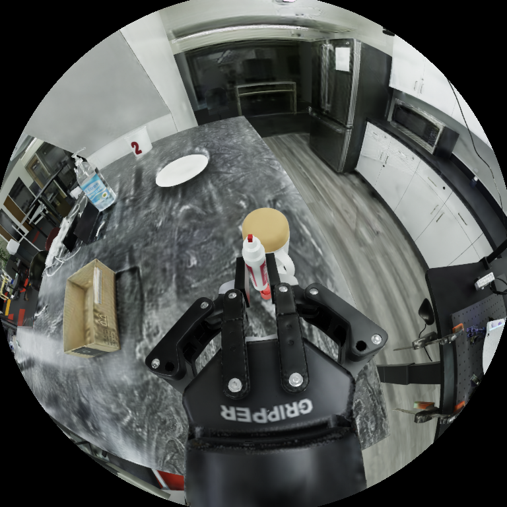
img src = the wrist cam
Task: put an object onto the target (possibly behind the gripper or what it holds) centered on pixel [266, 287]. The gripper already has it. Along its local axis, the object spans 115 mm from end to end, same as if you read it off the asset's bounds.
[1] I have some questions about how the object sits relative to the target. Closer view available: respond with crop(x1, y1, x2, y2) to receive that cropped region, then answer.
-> crop(220, 230, 320, 330)
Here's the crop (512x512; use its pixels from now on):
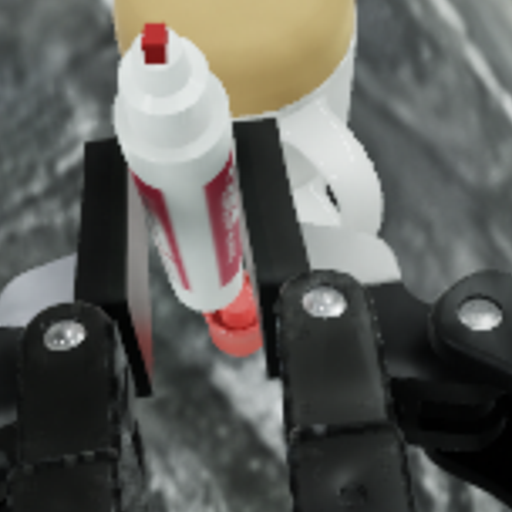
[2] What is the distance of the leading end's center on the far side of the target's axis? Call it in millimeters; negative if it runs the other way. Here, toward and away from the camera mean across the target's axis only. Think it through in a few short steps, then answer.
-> Leading end at [207, 278], target at [236, 295]
Gap along the axis ≈ 22.1 mm
Pushed straight on, it lands at [213, 309]
Its miss has a component of 9.9 px toward the camera
Scale that way ≈ 3.59 px/mm
Offset = 9.9 / 3.59 = 2.8 mm
=> -2.8
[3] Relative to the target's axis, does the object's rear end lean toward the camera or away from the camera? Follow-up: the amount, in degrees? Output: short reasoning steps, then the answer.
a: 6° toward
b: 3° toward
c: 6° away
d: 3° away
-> If it were straight, the object would be seen about 22° from end-on
It's seen about 16° from end-on
Its rear end leans 22 - 16 = 6° toward the camera, so its leading end points away from the camera
=> a
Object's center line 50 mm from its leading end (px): [192, 208]
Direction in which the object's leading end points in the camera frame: [0.09, 0.42, 0.90]
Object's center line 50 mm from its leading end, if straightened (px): [189, 181]
